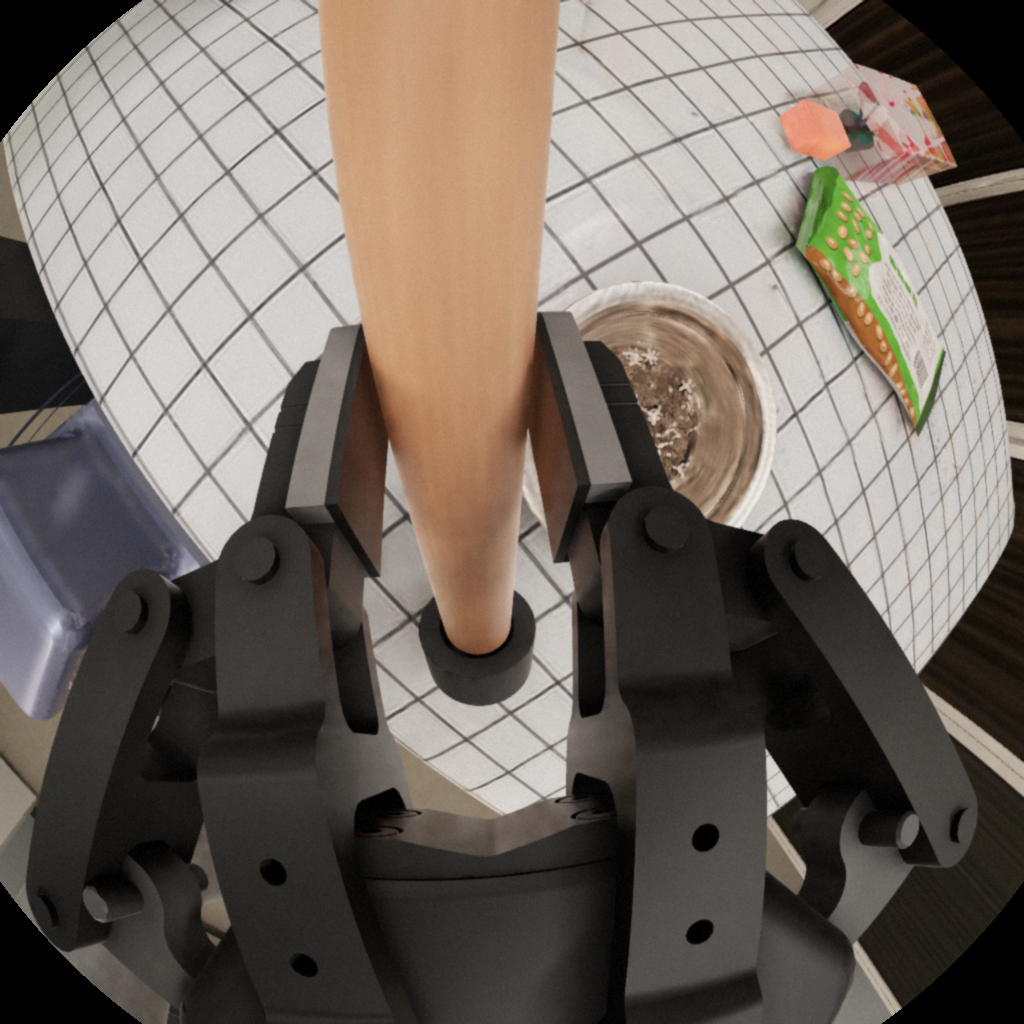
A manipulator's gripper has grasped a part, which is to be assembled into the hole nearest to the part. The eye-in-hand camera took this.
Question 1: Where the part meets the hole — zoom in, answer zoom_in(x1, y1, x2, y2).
zoom_in(390, 360, 710, 680)
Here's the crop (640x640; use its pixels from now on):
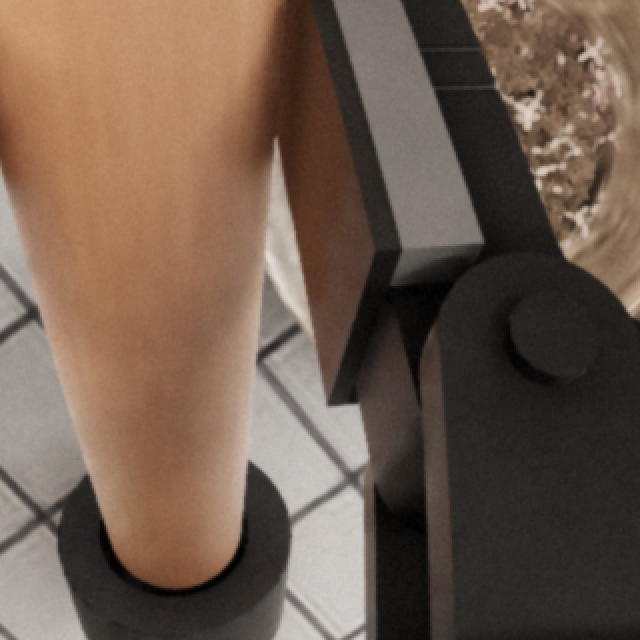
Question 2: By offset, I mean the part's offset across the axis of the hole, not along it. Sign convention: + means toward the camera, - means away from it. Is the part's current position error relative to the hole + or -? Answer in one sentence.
The error is +.
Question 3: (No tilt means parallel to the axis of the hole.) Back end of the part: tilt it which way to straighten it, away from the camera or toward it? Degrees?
Away from the camera, 11.7°
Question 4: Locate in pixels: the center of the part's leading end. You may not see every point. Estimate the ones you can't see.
(175, 529)
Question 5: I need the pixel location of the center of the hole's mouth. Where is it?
(173, 530)
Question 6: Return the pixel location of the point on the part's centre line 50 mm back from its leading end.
(163, 418)
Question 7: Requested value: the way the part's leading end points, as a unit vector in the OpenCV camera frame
[-0.03, 0.56, 0.83]
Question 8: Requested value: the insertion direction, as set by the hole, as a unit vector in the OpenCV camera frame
[-0.02, 0.72, 0.69]
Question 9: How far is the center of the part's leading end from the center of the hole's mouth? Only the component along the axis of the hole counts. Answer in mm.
4 mm
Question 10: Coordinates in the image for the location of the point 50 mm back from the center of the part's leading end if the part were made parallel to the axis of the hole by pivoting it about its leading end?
(161, 363)
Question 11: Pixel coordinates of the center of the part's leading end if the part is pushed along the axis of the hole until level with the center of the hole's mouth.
(176, 539)
